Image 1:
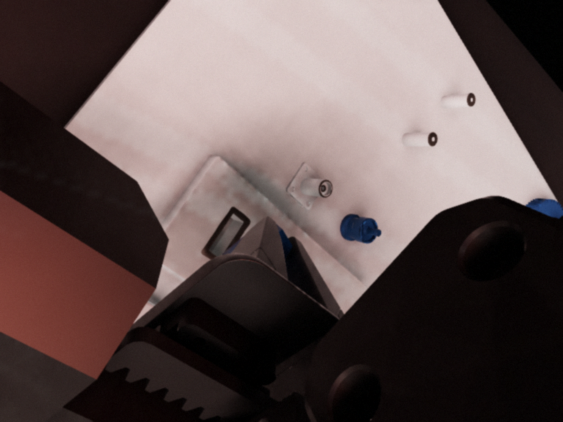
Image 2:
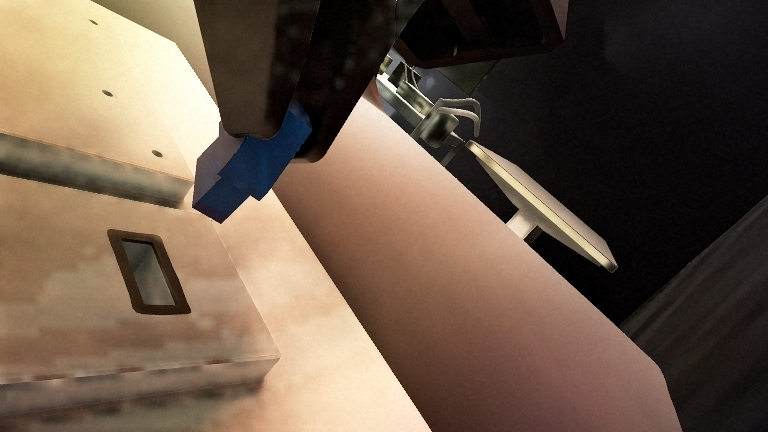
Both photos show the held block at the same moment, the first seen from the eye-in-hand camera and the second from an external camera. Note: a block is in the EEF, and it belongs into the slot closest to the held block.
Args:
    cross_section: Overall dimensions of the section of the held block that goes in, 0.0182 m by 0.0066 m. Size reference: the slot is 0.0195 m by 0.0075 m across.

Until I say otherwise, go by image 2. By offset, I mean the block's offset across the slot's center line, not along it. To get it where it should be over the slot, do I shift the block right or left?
left

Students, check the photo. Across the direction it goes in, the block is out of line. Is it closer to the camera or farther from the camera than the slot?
Farther

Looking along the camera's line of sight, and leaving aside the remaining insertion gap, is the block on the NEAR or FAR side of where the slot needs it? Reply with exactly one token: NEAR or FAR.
FAR

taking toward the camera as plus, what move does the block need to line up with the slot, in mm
+3.8 mm

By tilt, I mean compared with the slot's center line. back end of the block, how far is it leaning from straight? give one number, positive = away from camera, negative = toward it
-2°

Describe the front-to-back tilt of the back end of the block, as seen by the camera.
Leaning toward the camera

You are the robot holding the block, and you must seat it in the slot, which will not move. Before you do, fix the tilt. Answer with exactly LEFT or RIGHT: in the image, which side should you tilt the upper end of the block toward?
LEFT

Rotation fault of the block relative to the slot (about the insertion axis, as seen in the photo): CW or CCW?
CW
